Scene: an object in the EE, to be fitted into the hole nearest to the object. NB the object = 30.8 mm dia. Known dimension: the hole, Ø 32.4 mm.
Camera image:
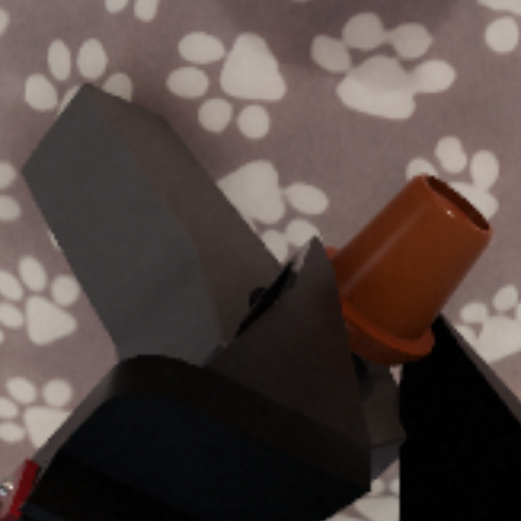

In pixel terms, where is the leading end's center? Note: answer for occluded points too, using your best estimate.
[355, 321]
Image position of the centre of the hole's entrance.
[312, 343]
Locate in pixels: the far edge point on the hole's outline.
[331, 325]
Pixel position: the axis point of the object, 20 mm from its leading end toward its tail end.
[417, 250]
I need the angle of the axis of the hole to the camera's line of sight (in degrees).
69
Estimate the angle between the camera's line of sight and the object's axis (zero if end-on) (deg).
67
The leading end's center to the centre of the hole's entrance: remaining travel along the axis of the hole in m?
0.0085 m
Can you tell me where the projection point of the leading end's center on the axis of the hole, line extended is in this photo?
[340, 314]
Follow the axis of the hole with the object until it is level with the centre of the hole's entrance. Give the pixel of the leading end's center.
[328, 349]
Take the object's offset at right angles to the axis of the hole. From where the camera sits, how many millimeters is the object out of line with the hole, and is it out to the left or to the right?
3.1 mm, to the right
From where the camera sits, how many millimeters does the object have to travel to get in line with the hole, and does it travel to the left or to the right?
3.1 mm, to the left
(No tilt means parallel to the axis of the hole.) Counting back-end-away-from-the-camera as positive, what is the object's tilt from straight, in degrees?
-6 degrees
